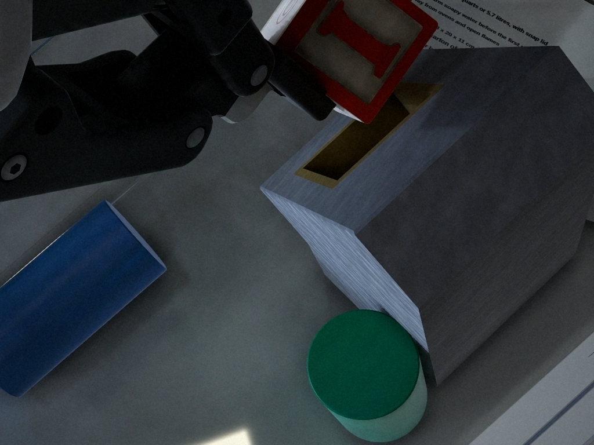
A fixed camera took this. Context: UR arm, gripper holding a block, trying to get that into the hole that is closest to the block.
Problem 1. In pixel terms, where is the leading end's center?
(387, 71)

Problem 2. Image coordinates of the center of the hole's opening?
(365, 131)

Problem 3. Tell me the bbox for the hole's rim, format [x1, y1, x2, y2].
[302, 88, 433, 180]

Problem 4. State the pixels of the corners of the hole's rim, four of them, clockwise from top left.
(302, 168), (389, 88), (433, 91), (337, 180)

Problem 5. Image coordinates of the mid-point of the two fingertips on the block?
(342, 37)

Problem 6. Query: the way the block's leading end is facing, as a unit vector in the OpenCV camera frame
[0.79, 0.55, 0.26]

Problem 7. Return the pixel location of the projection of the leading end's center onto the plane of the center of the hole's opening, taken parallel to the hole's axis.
(405, 93)

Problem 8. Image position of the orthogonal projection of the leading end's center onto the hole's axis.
(346, 109)

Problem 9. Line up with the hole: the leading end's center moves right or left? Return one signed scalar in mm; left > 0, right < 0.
13.8

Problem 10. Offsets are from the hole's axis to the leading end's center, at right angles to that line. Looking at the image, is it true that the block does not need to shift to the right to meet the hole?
Yes

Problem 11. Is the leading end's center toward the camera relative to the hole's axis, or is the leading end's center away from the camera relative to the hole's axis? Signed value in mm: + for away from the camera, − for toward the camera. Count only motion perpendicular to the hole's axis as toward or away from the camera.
4.2

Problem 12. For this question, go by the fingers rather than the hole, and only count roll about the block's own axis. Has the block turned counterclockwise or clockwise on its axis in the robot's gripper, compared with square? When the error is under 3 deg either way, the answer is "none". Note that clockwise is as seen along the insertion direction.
none

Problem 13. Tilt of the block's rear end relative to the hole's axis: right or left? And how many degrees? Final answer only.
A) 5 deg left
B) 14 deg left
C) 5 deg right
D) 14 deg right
B

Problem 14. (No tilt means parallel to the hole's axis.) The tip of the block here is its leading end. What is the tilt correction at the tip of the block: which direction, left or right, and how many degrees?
Left, 14°

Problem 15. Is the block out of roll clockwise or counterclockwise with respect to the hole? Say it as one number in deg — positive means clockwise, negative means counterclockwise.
4

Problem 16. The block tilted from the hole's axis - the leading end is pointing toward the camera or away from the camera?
away

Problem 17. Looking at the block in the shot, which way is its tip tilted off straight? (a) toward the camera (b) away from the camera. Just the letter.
b

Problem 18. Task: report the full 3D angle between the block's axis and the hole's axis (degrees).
14 deg
